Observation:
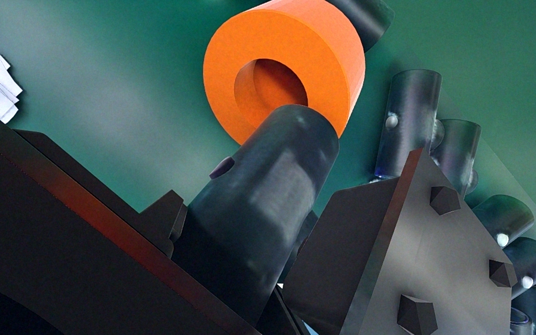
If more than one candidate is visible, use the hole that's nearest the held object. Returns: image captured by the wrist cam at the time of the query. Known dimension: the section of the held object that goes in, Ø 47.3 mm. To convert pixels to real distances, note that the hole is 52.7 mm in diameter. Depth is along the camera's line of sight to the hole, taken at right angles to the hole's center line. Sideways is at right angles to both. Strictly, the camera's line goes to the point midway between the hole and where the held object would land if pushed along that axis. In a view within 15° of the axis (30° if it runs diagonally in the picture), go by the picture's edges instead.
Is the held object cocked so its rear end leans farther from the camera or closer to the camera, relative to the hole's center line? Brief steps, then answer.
If it were straight, the held object would be seen about 38° from end-on
It's seen about 43° from end-on
Its rear end leans 43 - 38 = 5° farther from the camera, so its leading end points closer to the camera
Answer: Farther

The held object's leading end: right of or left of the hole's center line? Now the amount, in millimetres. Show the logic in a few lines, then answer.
Leading end at (301, 138), hole at (269, 100)
Gap along the axis ≈ 17.4 mm
Pushed straight in, it lands at (309, 124)
Its miss has a component of 46.8 px right
Scale that way ≈ 1.55 px/mm
Offset = 46.8 / 1.55 = 30.2 mm
Answer: Right, 30.2 mm

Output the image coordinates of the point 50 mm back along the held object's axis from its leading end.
(260, 198)

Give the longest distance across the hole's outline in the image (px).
83 px

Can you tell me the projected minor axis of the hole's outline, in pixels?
67 px

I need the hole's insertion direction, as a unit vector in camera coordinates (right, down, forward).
[0.42, -0.61, 0.68]

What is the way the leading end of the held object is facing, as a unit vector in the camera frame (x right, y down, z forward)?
[0.46, -0.64, 0.61]

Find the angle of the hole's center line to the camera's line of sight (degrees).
36 degrees

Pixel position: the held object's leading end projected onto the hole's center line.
(257, 112)
